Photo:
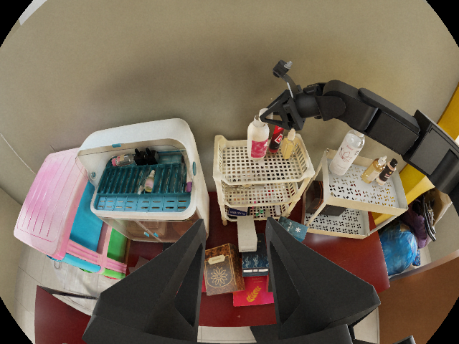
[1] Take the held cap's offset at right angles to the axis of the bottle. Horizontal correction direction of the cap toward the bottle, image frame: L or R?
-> L
